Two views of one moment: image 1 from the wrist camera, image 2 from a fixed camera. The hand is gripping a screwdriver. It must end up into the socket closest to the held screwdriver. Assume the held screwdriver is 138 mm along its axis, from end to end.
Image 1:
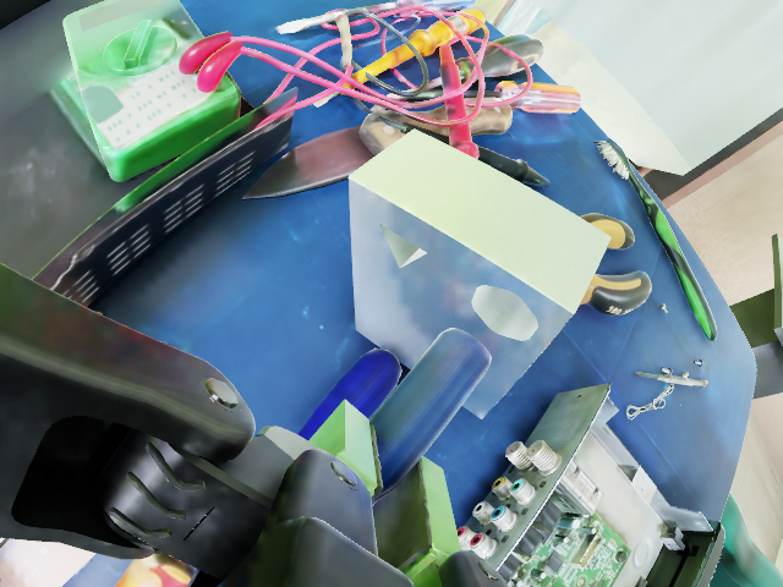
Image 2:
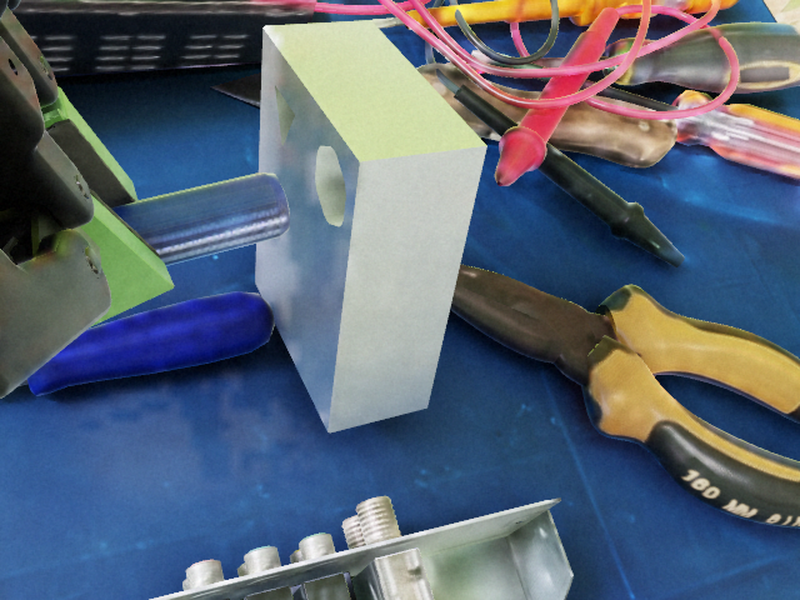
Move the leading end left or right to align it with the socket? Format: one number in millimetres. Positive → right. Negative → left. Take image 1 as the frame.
2.5

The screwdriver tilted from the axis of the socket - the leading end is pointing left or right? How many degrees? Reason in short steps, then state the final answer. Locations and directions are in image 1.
Leading end at [471, 343]
30 mm back along its center line: [398, 436]
If it were straight, that would be at [400, 435]
The difference has a component of 1.4 px left
At about 4.28 px/mm, that's 1.4 / 4.28 = 0.3 mm
Its rear end leans asin(0.3 / 30) = 1° that way, so its leading end points right
Answer: Right, 1°

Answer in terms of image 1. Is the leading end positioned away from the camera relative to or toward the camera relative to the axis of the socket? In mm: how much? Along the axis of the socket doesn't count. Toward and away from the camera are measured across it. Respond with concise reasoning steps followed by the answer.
Image 1: leading end at [471, 343], socket at [503, 314]
Image 2: leading end at [284, 201], socket at [330, 186]
Let g be the gap along the axis, d the offset away from image 1's camera, and s the offset to the right in image 1
s ≈ -2.5 mm
In image 1 it looks 10.8 mm out along the axis: 0.82 g + 0.57 d + 0.01 s = 10.8
In image 2 it looks 2.1 mm across the axis (down is positive): 0.77 d + 0.64 s = 2.1
Solving: g = 9.9 mm, d = 4.8 mm
Answer: Away, 4.8 mm

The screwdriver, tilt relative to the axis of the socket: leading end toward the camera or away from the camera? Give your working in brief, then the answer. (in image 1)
If it were straight, the screwdriver would be seen about 61° from end-on
It's seen about 69° from end-on
Its rear end leans 69 - 61 = 8° away from the camera, so its leading end points toward the camera
Answer: Toward
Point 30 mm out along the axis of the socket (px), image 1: [438, 404]
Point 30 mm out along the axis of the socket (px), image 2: [200, 203]
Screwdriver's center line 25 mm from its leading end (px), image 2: [176, 227]
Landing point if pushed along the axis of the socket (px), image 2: [324, 195]
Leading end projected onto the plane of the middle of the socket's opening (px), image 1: [490, 316]

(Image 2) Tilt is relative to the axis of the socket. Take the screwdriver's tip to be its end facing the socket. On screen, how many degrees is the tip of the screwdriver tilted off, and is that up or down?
6°, up
